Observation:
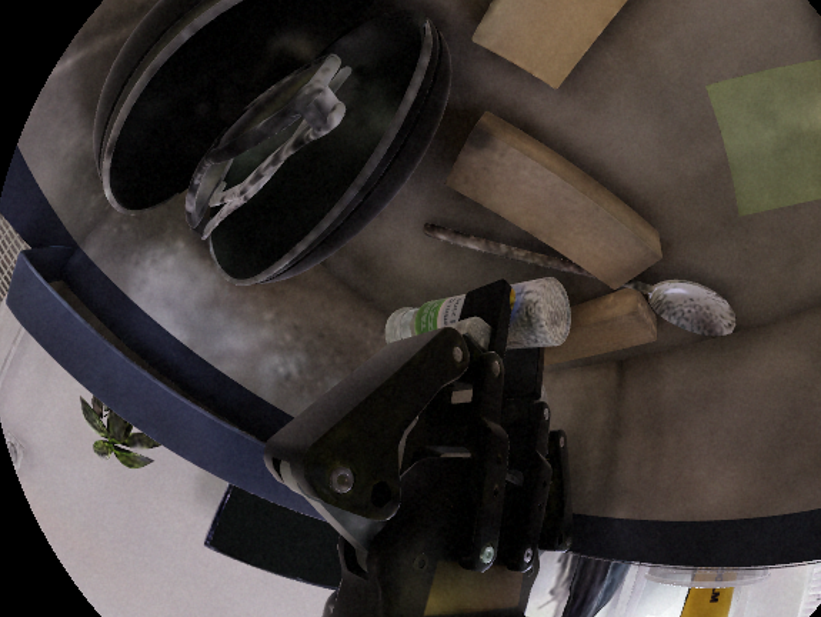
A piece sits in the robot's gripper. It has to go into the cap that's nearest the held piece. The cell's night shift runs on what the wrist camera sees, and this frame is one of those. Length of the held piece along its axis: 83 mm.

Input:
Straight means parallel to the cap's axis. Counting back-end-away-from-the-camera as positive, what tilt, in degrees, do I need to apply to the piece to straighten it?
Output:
-2 degrees
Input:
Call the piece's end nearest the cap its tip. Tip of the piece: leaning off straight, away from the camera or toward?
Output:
Toward
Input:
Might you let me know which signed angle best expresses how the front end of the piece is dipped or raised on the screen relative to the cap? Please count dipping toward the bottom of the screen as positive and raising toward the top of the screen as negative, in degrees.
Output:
-10°
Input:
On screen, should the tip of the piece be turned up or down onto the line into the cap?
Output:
down
